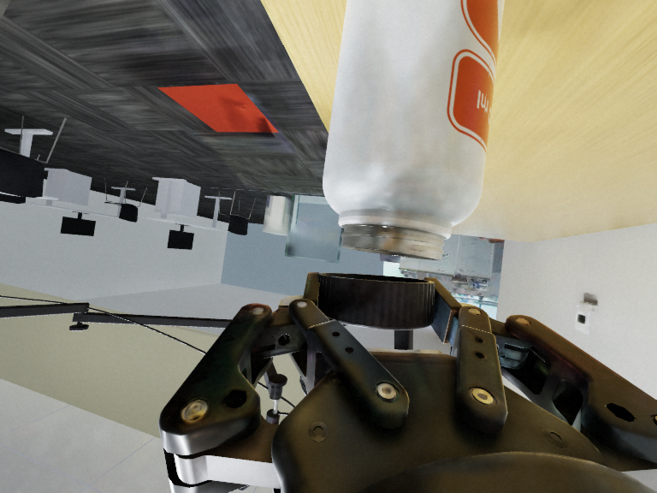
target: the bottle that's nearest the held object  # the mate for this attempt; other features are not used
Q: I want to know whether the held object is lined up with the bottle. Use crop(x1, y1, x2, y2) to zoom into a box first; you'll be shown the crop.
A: crop(270, 170, 510, 410)
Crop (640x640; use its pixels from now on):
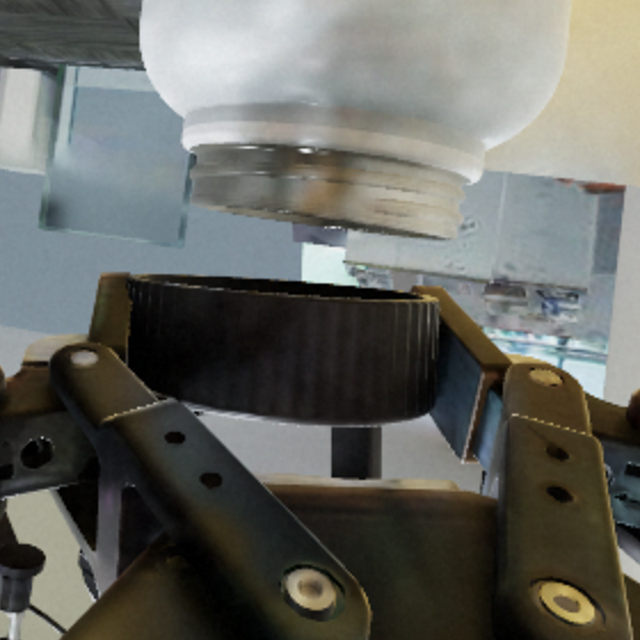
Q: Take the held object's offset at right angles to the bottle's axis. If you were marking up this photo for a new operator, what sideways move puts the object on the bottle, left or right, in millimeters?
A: Right, 6.8 mm
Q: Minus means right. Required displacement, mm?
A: -6.8 mm
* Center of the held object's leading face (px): (277,285)
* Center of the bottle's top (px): (317,222)
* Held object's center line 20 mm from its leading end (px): (272,374)
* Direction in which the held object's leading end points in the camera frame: [0.07, -1.00, 0.05]
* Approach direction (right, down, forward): [0.14, -0.99, 0.03]
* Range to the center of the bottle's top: 16.0 cm
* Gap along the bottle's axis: 15.1 mm
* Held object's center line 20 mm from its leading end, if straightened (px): (265,373)
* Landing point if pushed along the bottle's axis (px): (286,218)
